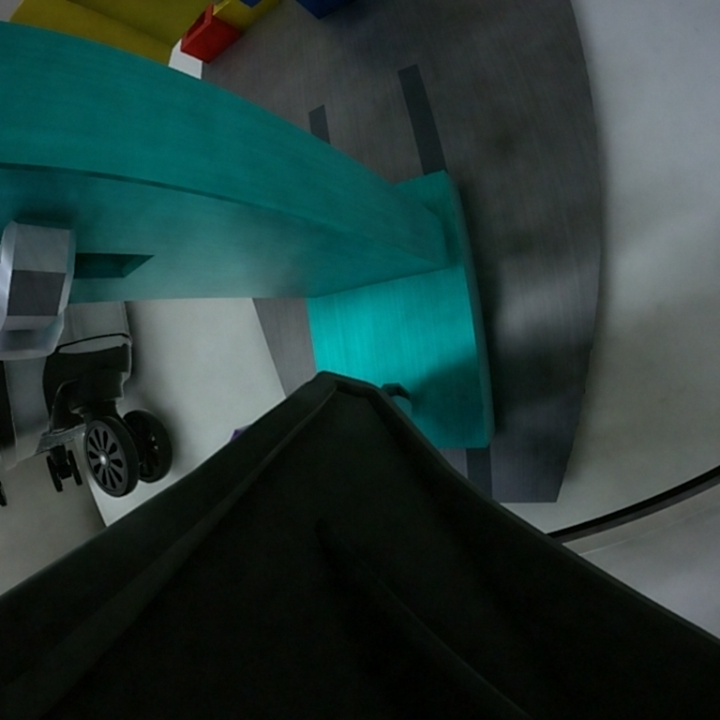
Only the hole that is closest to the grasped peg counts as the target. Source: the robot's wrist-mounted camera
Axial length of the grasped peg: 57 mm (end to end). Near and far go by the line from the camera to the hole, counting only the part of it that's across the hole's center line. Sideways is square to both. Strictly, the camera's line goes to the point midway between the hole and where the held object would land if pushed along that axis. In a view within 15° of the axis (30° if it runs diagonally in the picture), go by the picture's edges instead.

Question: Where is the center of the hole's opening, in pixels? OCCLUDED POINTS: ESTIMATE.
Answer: (393, 402)
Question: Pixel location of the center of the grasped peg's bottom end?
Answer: (403, 406)
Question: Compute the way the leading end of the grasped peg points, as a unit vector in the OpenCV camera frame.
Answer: [0.49, -0.11, 0.86]
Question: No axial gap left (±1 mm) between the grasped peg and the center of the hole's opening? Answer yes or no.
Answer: yes
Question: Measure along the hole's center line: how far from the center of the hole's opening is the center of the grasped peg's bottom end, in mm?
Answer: 1 mm
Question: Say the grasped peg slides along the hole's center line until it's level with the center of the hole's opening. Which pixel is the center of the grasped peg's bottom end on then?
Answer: (404, 406)
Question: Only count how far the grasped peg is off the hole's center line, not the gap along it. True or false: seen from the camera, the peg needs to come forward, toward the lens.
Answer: False
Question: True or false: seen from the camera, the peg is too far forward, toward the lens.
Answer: True
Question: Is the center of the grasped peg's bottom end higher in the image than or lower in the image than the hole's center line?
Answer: lower
